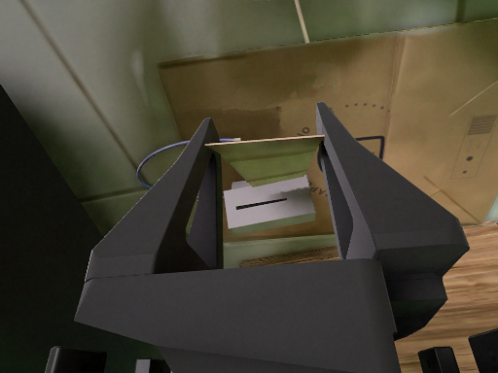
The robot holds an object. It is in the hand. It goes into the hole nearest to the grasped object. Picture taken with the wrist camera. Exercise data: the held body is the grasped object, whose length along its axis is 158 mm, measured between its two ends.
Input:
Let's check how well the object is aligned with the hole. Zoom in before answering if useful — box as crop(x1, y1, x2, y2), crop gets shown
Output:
crop(180, 0, 450, 270)
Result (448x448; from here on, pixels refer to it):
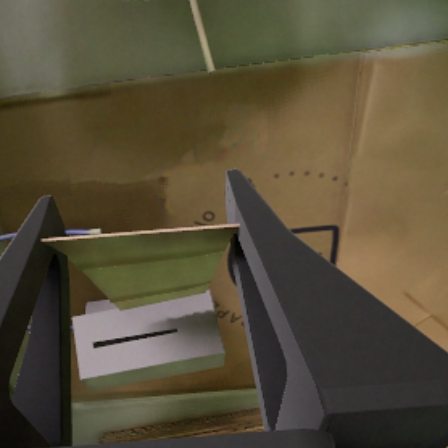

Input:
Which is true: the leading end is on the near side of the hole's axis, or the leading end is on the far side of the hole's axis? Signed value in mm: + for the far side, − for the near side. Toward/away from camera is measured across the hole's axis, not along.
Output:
6.7

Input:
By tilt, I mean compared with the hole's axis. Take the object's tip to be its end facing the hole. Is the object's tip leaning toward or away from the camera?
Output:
It's leaning away from the camera.

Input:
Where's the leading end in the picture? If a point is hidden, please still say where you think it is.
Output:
(162, 301)

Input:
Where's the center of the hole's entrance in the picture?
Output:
(134, 337)

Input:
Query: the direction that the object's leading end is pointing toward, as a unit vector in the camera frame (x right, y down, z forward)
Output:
[0.12, 0.09, 0.99]

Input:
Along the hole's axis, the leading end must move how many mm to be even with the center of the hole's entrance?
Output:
Hard to tell from this far: roughly 3 to 33 mm. A closer look would help.

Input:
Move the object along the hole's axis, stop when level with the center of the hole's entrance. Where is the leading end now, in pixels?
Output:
(165, 316)
